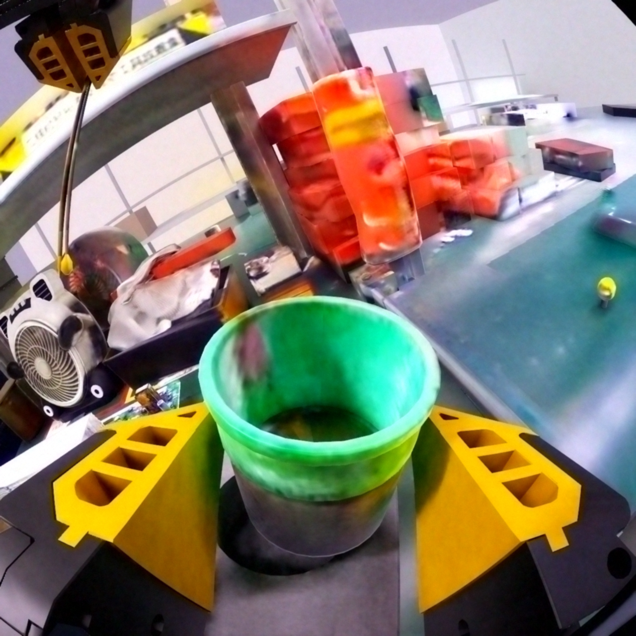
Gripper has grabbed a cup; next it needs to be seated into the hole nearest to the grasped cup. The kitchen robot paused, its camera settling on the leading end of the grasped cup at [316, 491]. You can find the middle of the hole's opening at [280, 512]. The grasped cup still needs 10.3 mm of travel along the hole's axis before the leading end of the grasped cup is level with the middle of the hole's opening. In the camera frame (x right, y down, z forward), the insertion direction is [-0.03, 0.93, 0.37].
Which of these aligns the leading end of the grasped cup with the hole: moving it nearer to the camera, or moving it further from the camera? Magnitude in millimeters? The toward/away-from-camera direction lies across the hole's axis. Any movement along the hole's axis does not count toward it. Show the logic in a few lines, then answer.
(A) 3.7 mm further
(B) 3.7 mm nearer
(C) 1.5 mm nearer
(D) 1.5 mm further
Leading end at [316, 491], hole at [280, 512]
Gap along the axis ≈ 10.3 mm
Pushed straight in, it lands at [315, 504]
Its miss has a component of 7.0 px further from the camera
Scale that way ≈ 1.91 px/mm
Offset = 7.0 / 1.91 = 3.7 mm
Answer: B

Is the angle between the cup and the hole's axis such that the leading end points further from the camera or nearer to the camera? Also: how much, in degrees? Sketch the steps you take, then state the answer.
Leading end at [316, 491]
50 mm back along its center line: [318, 410]
If it were straight, that would be at [320, 390]
The difference has a component of 18.1 px nearer to the camera
At about 2.07 px/mm, that's 18.1 / 2.07 = 8.7 mm
Its rear end leans asin(8.7 / 50) = 10° that way, so its leading end points further from the camera
Answer: 10° further

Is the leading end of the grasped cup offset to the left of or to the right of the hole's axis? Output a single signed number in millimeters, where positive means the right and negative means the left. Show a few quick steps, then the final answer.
Leading end at [316, 491], hole at [280, 512]
Gap along the axis ≈ 10.3 mm
Pushed straight in, it lands at [315, 504]
Its miss has a component of 35.3 px to the right
Scale that way ≈ 2.43 px/mm
Offset = 35.3 / 2.43 = 14.5 mm
Answer: 14.5

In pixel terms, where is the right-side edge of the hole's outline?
[352, 509]

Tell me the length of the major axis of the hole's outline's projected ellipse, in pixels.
143

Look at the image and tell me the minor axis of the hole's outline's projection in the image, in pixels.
113

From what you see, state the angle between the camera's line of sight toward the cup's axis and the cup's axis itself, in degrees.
26

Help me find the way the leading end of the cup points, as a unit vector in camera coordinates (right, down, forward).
[-0.02, 0.85, 0.53]
